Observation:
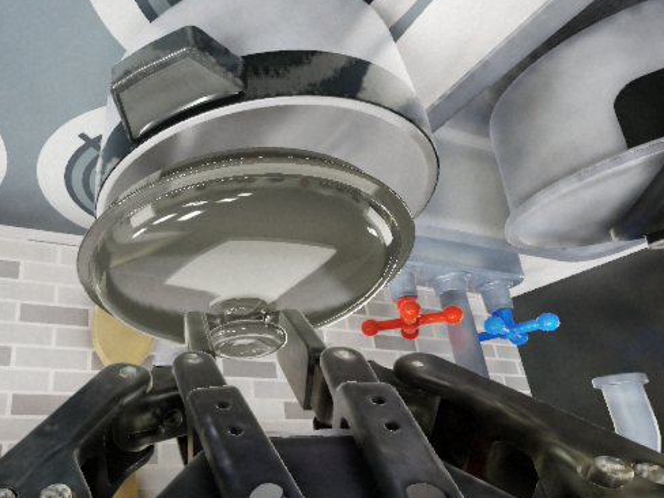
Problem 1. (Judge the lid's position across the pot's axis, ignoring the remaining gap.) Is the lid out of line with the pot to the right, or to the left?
left
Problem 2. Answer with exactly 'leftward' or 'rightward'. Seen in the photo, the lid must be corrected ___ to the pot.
rightward
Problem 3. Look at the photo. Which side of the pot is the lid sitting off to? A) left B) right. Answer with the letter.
A
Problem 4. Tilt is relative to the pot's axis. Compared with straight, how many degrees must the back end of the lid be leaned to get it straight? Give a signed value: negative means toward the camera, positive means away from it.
+5°
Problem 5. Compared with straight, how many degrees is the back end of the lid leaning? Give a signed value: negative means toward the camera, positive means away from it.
-5°
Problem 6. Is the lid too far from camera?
Yes
